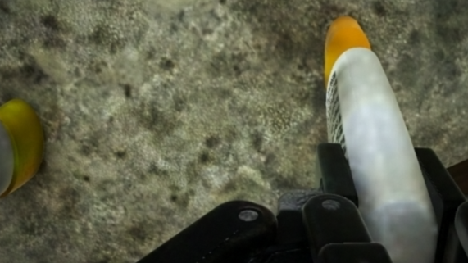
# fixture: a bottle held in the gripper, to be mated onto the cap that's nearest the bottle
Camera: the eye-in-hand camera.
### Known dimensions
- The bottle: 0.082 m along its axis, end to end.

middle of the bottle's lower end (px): (353, 94)
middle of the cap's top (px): (348, 72)
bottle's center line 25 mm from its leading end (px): (362, 133)
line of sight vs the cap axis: 16.4°
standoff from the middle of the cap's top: 35.9 mm
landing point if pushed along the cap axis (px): (347, 68)
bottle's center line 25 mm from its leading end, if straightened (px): (359, 118)
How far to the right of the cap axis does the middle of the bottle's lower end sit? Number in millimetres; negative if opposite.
0.0
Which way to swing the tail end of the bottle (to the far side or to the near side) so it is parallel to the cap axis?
near side
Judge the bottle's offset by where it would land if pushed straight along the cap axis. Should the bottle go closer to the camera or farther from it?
Farther
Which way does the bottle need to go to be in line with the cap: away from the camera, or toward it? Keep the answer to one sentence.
It needs to go away from the camera.
